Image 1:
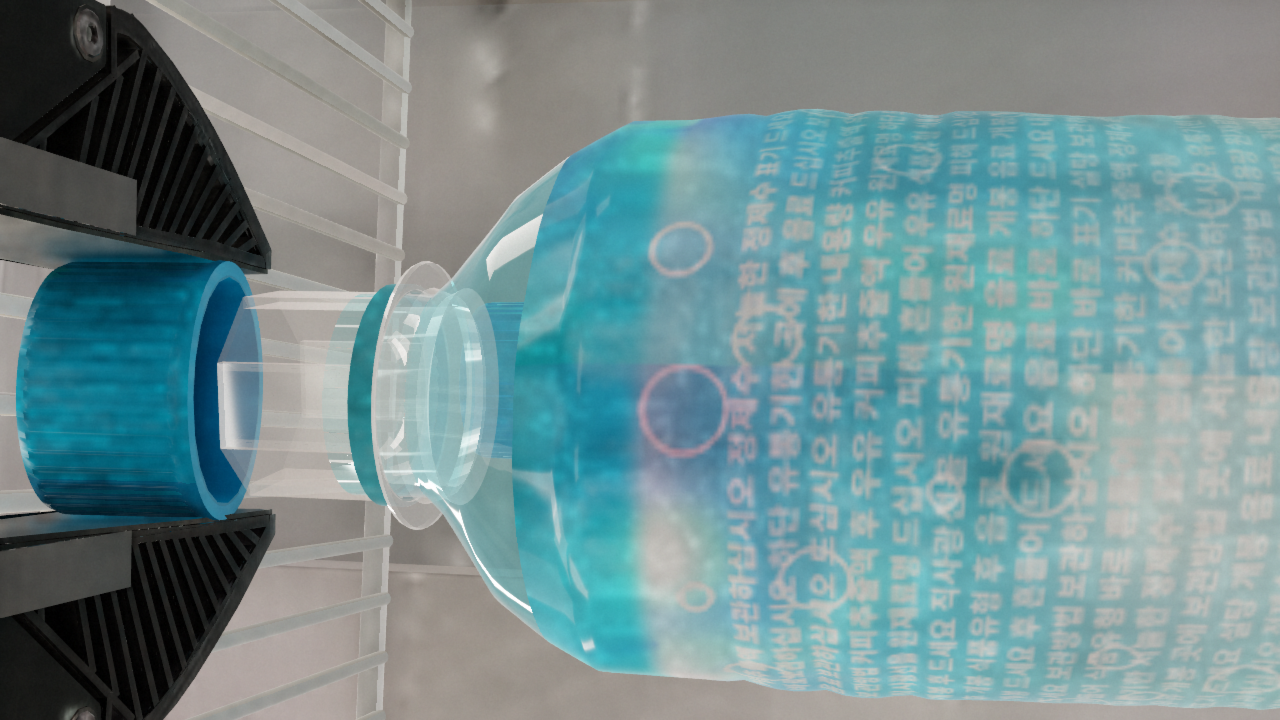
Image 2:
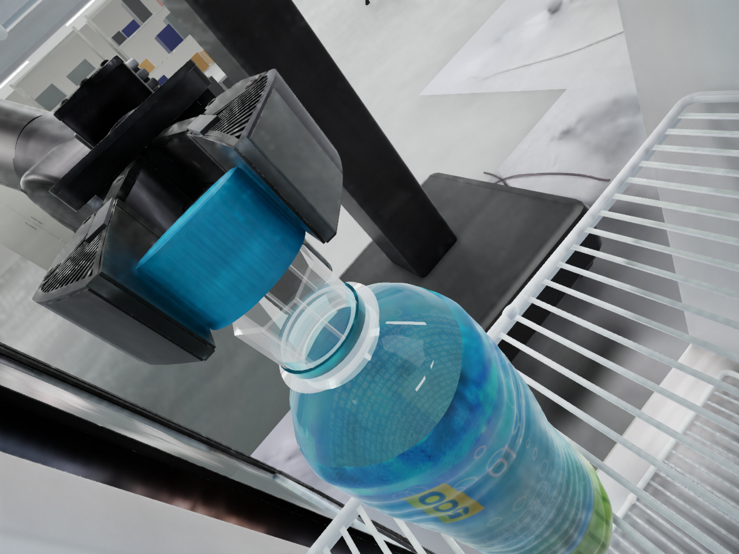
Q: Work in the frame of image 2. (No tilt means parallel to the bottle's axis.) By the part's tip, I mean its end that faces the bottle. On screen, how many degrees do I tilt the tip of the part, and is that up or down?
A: 2°, up

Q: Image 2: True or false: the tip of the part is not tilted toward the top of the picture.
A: True

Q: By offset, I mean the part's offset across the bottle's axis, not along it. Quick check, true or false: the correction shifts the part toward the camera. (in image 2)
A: True

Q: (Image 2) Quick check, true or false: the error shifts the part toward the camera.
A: False

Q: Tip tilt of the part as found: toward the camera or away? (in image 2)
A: As found, the tip is tilted 11° toward the camera.
